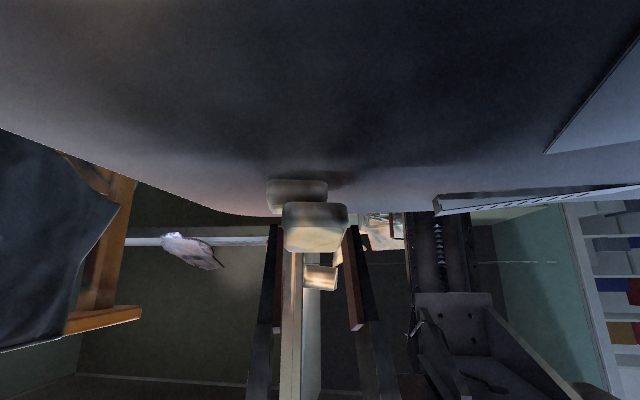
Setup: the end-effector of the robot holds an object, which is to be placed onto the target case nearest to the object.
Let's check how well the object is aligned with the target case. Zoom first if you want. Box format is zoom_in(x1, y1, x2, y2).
zoom_in(250, 160, 410, 320)
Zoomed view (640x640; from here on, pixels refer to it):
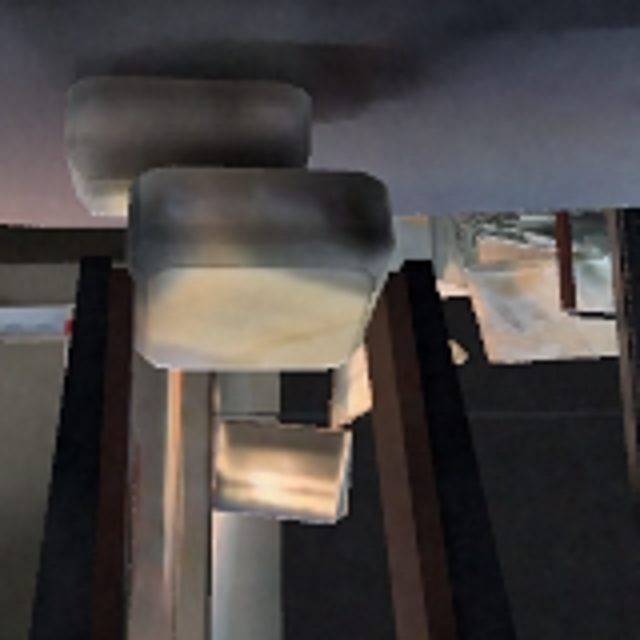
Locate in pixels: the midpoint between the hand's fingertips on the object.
(254, 294)
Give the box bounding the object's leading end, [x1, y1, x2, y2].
[128, 162, 395, 296]
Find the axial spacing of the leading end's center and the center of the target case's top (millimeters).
7 mm
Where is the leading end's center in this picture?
(252, 236)
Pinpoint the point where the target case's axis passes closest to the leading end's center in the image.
(184, 246)
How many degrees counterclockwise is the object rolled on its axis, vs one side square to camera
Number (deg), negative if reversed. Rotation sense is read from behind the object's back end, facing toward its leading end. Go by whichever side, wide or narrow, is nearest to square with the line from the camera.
-5.8
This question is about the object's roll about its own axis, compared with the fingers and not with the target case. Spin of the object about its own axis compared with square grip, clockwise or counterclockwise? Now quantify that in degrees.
counterclockwise, 0.4°
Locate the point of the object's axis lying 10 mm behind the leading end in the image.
(255, 300)
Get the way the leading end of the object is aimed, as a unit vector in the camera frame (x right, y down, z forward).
[-0.05, -0.80, 0.59]
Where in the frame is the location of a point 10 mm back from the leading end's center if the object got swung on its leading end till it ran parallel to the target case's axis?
(253, 309)
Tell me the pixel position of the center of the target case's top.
(184, 201)
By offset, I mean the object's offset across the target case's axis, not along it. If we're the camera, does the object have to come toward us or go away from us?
away from us
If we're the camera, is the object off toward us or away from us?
toward us
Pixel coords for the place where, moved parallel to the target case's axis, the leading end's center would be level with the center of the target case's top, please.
(252, 188)
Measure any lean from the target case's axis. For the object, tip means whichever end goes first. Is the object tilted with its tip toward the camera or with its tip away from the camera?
It's tilted 22.0° with its tip away from the camera.
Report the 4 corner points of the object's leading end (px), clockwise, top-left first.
(128, 162), (395, 167), (353, 296), (132, 295)
